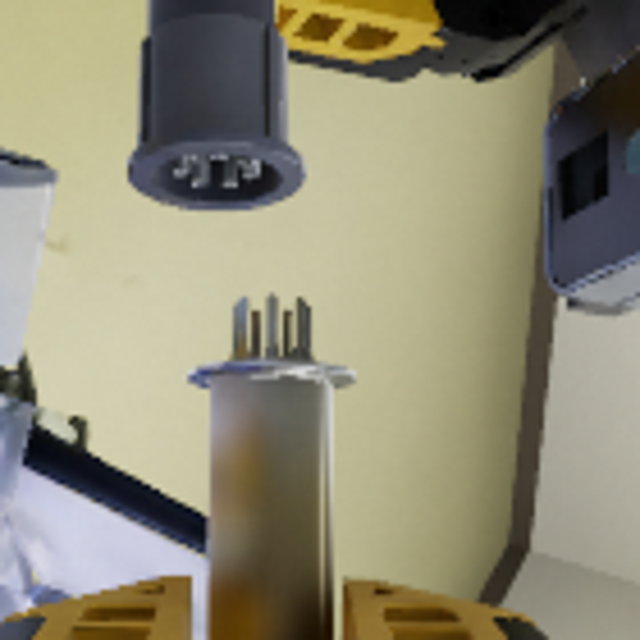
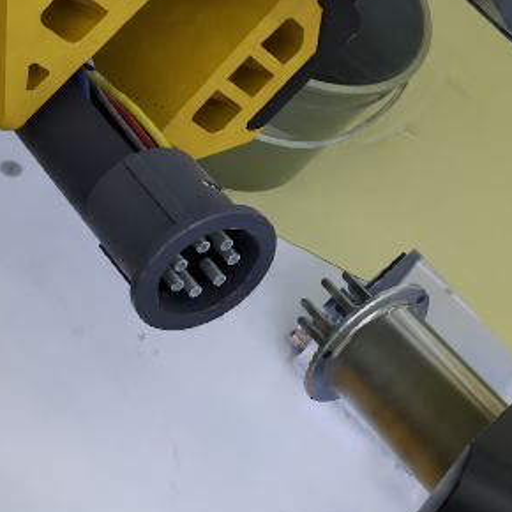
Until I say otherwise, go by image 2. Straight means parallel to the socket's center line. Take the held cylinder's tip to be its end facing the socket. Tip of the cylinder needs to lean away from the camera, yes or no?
Yes
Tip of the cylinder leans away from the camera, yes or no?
No
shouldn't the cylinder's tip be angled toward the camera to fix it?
no
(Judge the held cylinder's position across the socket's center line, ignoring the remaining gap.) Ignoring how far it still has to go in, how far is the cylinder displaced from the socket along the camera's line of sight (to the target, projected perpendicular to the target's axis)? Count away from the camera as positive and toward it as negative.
+2.7 mm
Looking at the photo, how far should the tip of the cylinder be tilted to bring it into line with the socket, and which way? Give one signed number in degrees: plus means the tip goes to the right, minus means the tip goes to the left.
2°
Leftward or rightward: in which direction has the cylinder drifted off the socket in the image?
Rightward
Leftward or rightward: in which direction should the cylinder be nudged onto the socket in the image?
Leftward
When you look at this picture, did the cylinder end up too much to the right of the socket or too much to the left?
right
